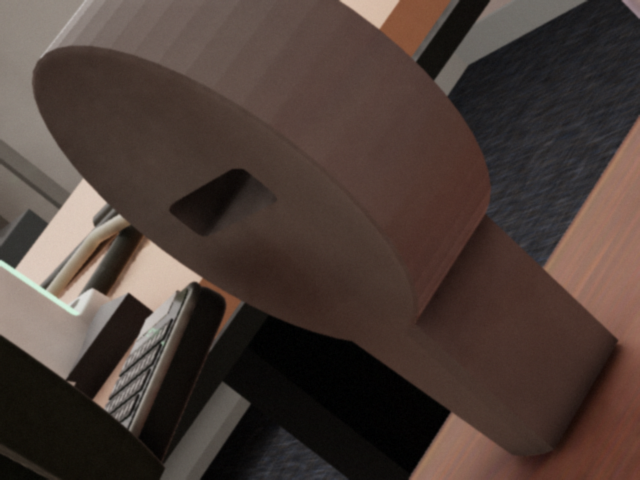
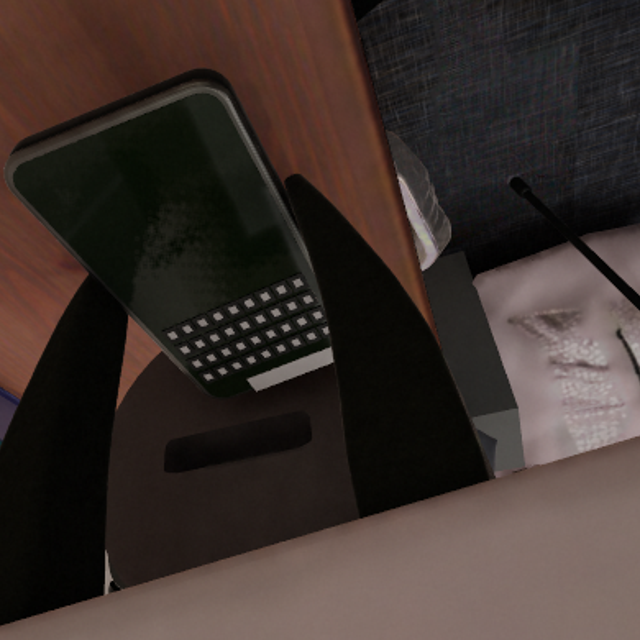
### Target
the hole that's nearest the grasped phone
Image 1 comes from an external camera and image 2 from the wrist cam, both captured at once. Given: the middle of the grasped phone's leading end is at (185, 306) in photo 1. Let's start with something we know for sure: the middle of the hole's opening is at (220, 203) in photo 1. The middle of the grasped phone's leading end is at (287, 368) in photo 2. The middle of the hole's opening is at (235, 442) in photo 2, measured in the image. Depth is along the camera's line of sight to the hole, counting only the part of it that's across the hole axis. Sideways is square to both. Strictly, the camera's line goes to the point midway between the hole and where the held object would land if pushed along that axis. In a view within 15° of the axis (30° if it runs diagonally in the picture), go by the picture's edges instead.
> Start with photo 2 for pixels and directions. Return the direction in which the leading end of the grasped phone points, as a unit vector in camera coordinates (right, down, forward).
[0.46, 0.67, 0.58]

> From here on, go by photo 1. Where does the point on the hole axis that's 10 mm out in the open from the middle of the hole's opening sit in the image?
(198, 233)

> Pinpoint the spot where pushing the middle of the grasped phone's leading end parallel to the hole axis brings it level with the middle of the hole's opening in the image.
(223, 253)

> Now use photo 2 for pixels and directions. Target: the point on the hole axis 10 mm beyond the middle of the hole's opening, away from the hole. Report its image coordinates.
(223, 432)

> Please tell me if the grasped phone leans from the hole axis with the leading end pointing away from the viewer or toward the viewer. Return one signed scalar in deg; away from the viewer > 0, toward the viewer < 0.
-11.5

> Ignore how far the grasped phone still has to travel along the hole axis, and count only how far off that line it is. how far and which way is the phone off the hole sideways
30.6 mm right

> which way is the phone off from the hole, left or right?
right

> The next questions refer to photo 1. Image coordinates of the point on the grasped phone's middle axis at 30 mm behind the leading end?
(143, 405)

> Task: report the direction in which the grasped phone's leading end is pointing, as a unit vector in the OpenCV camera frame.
[0.34, -0.85, 0.40]

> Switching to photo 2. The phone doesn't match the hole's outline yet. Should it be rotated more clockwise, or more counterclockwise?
It should be rotated more clockwise.

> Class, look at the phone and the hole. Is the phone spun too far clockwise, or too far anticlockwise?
anticlockwise

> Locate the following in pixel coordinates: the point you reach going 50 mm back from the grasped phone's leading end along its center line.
(211, 268)

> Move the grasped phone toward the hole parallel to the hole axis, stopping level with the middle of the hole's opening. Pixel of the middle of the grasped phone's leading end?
(305, 391)

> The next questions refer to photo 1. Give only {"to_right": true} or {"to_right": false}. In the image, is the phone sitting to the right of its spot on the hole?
{"to_right": true}
